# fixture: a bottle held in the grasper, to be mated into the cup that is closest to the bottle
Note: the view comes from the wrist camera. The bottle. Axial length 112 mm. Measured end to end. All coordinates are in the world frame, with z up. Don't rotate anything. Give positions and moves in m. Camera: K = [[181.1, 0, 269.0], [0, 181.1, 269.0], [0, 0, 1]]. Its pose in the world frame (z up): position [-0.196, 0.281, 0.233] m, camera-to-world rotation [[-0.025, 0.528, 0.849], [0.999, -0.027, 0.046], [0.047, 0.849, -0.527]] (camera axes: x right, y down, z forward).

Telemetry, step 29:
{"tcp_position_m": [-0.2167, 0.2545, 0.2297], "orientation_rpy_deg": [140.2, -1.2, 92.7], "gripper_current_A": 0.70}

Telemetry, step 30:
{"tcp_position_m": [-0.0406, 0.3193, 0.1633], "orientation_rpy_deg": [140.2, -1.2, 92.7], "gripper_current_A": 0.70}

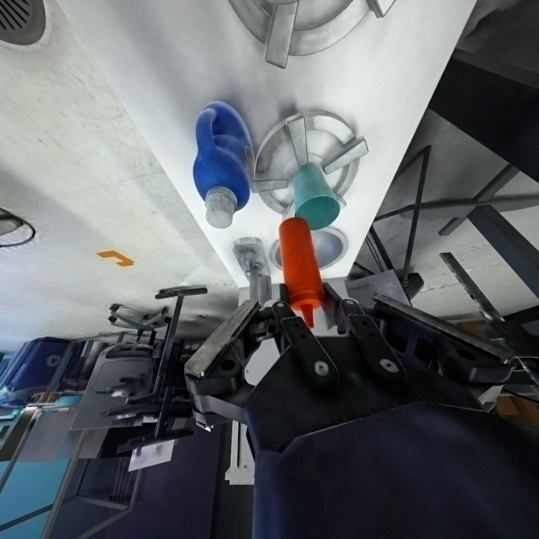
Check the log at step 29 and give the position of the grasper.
[-0.2167, 0.2545, 0.2297]
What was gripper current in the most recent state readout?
0.70 A
